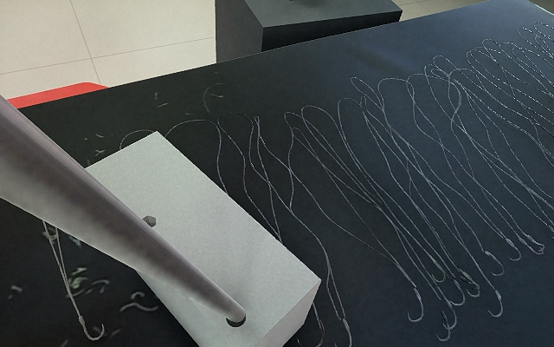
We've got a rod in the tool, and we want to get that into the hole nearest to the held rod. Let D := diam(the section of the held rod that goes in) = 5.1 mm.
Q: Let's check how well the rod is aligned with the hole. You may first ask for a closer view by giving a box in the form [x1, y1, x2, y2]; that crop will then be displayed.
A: [180, 247, 280, 347]
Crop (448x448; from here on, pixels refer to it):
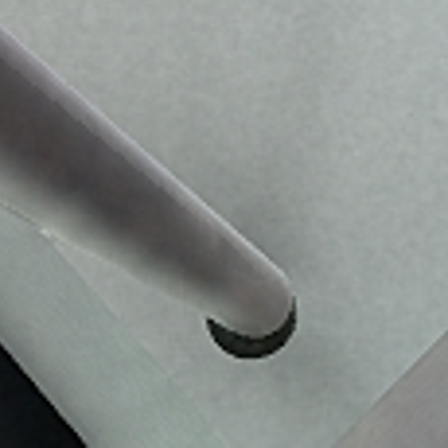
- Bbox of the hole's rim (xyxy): [205, 269, 297, 359]
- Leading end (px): (257, 299)
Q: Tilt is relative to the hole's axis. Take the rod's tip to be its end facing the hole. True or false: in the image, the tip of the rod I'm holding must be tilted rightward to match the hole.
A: False
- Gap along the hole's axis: 2.0 mm
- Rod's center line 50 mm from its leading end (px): (97, 187)
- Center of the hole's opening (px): (251, 313)
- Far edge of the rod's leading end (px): (257, 261)
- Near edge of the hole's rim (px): (248, 359)
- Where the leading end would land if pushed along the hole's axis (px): (256, 310)
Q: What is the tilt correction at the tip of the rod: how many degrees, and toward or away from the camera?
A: 16° toward the camera
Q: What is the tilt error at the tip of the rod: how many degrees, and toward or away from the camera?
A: 16° away from the camera
